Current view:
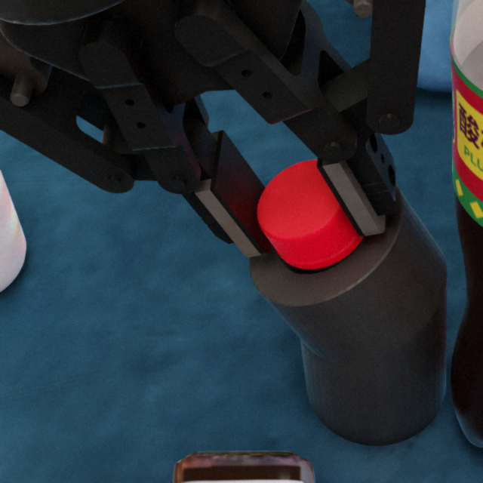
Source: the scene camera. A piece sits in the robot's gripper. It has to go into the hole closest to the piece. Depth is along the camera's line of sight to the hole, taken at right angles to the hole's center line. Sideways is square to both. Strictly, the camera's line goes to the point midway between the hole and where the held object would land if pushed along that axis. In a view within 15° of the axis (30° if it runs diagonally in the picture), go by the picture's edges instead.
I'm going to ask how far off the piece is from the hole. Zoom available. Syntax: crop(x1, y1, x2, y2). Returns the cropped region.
crop(260, 170, 460, 370)
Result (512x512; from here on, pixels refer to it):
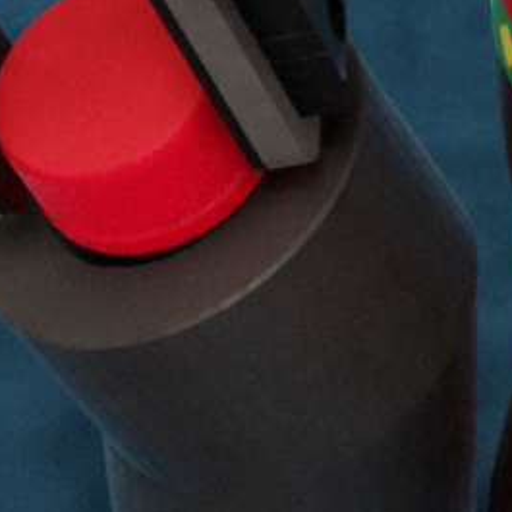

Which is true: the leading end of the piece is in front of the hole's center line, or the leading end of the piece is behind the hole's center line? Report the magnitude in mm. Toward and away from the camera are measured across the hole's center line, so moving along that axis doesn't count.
1 mm in front

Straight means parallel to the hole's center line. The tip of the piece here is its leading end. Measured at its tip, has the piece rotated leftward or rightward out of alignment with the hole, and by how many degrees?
Leftward, 3°

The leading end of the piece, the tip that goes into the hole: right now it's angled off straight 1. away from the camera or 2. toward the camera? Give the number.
1

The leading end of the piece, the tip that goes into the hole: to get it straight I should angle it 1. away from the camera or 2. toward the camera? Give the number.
2

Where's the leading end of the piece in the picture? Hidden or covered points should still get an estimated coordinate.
[157, 148]

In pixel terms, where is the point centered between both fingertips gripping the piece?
[126, 101]

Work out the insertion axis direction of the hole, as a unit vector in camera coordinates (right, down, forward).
[0.51, 0.60, 0.62]

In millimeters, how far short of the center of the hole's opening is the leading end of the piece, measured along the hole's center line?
3 mm

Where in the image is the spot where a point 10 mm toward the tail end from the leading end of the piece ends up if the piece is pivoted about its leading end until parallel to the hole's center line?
[118, 97]

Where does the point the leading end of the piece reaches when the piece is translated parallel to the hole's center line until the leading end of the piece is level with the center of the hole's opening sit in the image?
[170, 164]

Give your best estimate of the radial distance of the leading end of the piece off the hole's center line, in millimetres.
2
